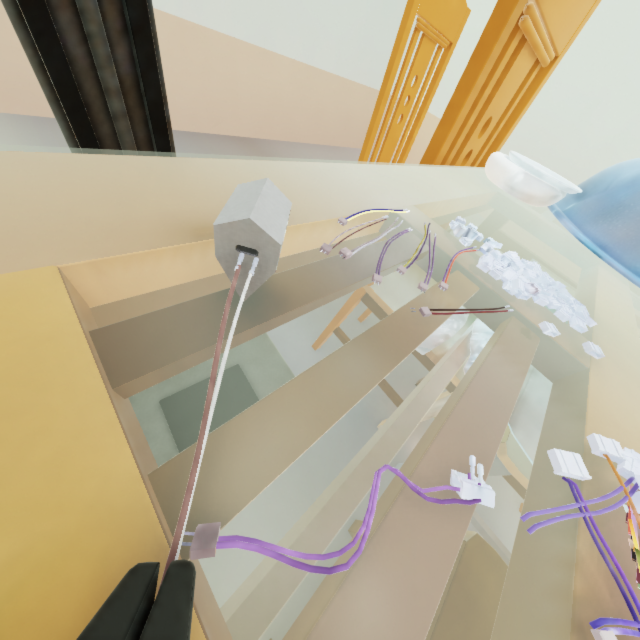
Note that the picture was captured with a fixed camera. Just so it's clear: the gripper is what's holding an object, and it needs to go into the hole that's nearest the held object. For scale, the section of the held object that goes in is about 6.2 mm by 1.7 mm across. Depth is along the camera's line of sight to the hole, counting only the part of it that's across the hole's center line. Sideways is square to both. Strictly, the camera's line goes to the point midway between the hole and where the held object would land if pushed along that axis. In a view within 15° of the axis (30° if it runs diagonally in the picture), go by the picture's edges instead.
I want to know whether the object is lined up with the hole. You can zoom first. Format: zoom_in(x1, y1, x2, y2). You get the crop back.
zoom_in(190, 220, 310, 340)
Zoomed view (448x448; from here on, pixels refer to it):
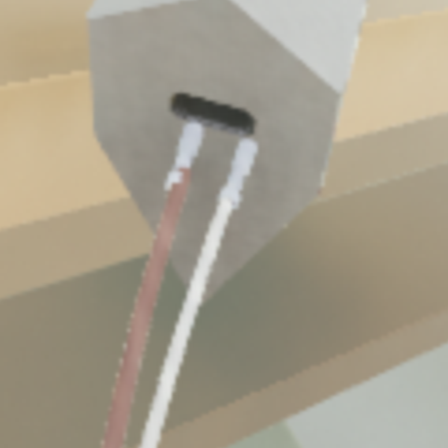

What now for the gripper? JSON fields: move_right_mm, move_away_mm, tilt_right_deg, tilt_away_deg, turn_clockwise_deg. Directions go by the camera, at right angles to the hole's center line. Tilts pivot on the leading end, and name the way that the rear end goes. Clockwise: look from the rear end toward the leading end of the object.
{"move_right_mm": -1.3, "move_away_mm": 0.9, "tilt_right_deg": -3, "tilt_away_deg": -6, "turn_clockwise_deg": -1}
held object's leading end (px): (222, 133)
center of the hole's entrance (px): (213, 115)
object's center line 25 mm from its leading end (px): (153, 375)
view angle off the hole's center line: 40°
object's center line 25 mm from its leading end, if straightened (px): (139, 352)
